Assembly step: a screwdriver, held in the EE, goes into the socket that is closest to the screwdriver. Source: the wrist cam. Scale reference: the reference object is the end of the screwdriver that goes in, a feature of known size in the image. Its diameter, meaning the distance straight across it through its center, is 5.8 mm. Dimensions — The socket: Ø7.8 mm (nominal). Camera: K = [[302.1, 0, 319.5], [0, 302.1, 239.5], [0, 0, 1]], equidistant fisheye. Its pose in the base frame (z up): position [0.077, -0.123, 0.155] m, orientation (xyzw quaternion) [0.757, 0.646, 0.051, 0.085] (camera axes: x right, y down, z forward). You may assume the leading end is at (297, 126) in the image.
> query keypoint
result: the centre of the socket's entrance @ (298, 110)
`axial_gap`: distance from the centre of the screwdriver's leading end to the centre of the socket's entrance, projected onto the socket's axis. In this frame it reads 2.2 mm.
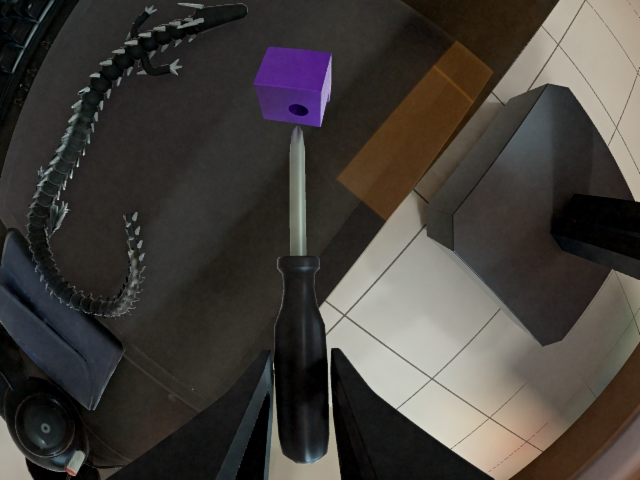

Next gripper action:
Swing the screwdriver's rear end 13° to the left, pivoting on its leading end. Shift the screwdriver 1.3 mm to the left and 8.5 mm toward the viewer. Then guide it straight in.
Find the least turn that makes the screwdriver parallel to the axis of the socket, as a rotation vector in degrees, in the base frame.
[4, -3, -12]
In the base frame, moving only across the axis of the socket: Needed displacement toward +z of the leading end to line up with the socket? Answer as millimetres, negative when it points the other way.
8.0
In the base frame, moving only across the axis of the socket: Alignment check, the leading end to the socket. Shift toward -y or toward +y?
+y
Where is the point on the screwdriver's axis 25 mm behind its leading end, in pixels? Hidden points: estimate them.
(297, 184)
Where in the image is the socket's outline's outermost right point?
(308, 112)
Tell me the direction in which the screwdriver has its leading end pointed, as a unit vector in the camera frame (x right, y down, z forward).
[-0.03, -0.99, 0.15]
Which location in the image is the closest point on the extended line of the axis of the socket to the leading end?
(297, 114)
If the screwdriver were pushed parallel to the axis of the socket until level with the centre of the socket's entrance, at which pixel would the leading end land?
(298, 121)
